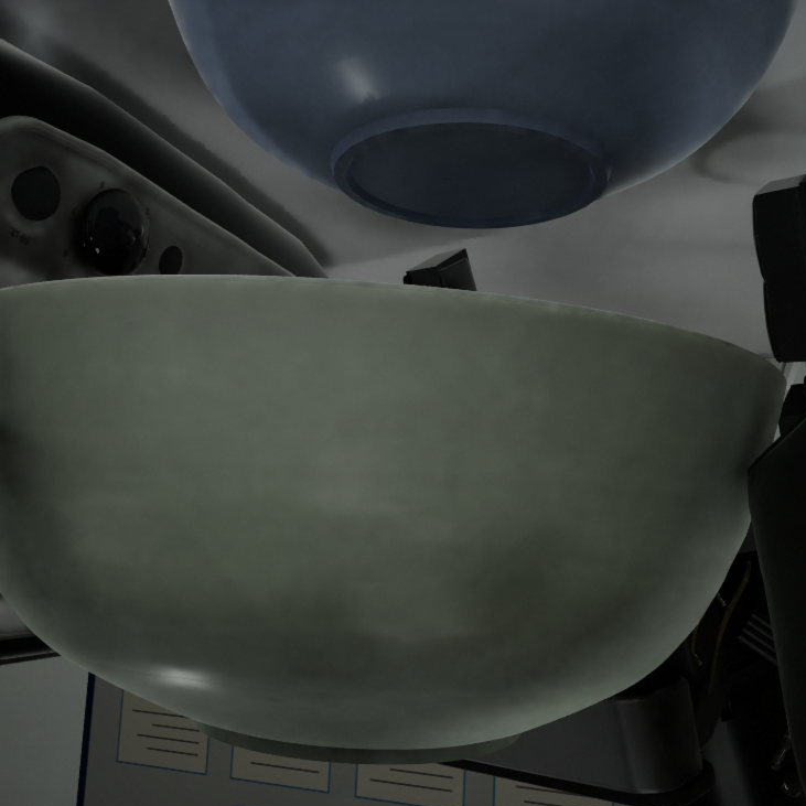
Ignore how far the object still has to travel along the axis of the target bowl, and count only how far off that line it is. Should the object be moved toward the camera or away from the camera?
away from the camera
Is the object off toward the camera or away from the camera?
toward the camera
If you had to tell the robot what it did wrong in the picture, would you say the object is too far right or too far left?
I'd say it's too far left.
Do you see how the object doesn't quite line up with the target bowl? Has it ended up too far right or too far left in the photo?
It's ended up too far left.
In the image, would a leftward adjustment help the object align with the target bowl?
No
